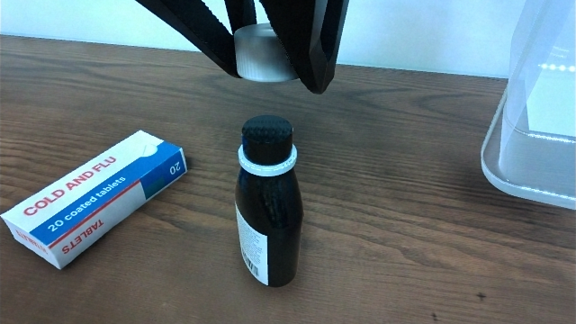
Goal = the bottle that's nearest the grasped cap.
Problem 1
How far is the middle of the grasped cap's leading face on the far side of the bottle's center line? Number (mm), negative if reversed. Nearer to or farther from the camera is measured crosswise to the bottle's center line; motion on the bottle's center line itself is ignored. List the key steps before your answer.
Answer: Leading end at (275,69), bottle at (267,127)
Gap along the axis ≈ 31.4 mm
Pushed straight on, it lands at (274,133)
Its miss has a component of 5.8 px closer to the camera
Scale that way ≈ 1.17 px/mm
Offset = 5.8 / 1.17 = 5.0 mm
So: -5.0
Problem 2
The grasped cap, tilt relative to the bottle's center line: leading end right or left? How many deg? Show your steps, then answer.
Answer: Leading end at (275,69)
10 mm back along its center line: (273,44)
If it were straight, that would be at (275,44)
The difference has a component of 1.5 px left
At about 2.58 px/mm, that's 1.5 / 2.58 = 0.6 mm
Its upper end leans asin(0.6 / 10) = 3° that way, so its leading end points right
So: Right, 3 deg
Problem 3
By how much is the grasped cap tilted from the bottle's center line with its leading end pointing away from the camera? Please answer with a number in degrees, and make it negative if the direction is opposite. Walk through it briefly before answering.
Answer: Leading end at (275,69)
10 mm back along its center line: (273,44)
If it were straight, that would be at (275,44)
The difference has a component of 1.0 px farther from the camera
At about 0.9 px/mm, that's 1.0 / 0.9 = 1.1 mm
Its upper end leans asin(1.1 / 10) = 6° that way, so its leading end points closer to the camera
So: -6
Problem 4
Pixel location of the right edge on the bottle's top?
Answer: (293,127)
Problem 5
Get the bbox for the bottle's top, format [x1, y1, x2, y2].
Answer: [241, 114, 293, 143]
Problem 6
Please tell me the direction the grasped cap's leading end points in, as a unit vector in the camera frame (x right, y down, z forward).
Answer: [0.03, 0.83, 0.55]
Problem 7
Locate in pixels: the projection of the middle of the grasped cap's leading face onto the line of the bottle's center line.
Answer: (266,64)
